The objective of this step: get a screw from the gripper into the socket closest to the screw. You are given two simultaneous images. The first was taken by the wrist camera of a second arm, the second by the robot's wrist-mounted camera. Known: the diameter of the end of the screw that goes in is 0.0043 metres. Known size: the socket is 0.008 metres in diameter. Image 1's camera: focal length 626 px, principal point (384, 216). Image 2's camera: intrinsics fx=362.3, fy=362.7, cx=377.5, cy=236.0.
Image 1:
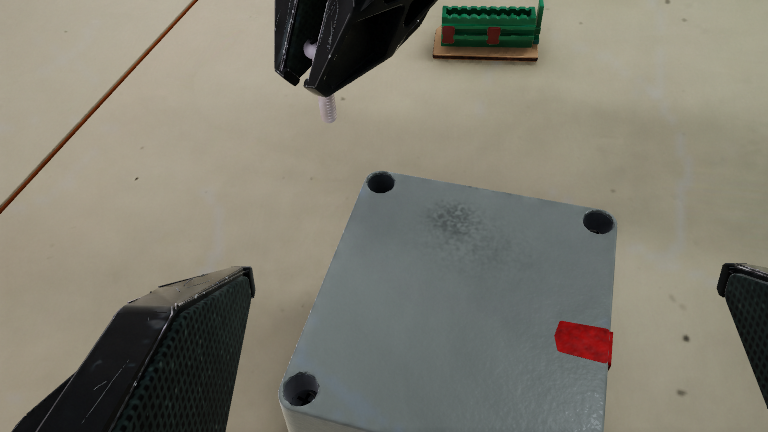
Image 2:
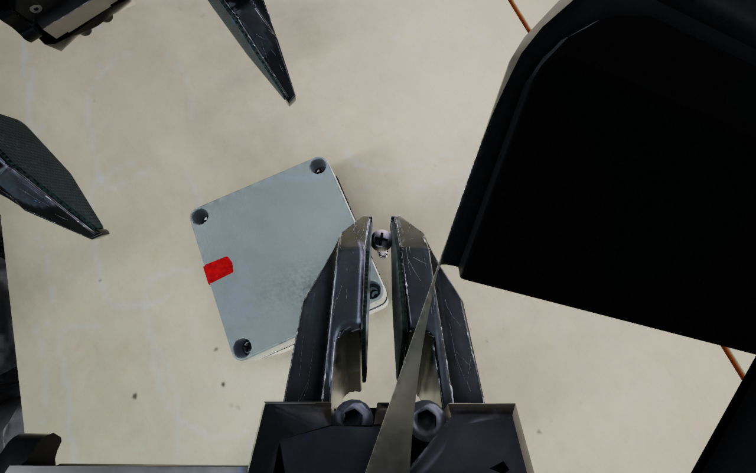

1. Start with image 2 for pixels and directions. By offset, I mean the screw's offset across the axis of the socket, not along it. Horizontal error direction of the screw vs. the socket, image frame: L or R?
R

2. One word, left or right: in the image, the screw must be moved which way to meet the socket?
left

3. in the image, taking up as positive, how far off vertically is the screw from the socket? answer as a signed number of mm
+11 mm

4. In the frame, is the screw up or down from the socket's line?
It's up from the line in the frame.
